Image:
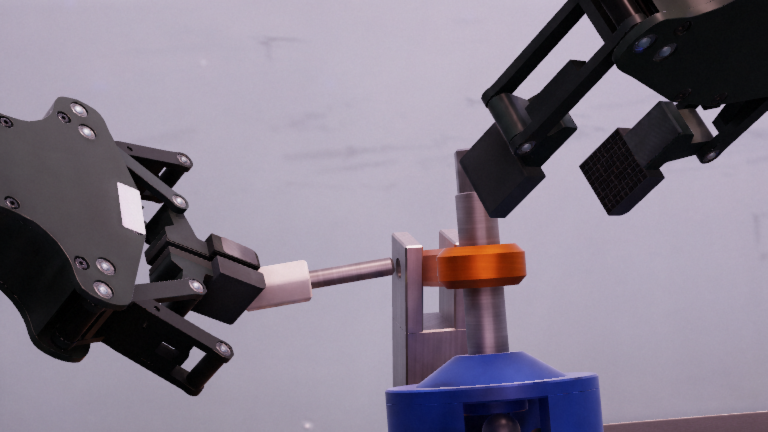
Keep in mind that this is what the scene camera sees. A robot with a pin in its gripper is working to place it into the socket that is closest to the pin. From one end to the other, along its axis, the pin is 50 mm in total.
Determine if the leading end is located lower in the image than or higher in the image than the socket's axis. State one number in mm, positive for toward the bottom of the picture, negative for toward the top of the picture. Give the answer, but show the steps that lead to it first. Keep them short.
Leading end at (393, 265), socket at (398, 268)
Gap along the axis ≈ 2.8 mm
Pushed straight in, it lands at (401, 265)
Its miss has a component of 3.6 px toward the top of the picture
Scale that way ≈ 3.04 px/mm
Offset = 3.6 / 3.04 = 1.2 mm
So: -1.2
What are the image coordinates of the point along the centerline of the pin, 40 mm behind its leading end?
(272, 286)
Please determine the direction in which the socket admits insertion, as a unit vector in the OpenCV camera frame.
[0.98, -0.06, 0.21]
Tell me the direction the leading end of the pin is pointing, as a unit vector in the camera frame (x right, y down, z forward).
[0.98, -0.16, 0.12]
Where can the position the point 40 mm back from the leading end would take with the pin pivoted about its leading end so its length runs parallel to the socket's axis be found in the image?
(272, 273)
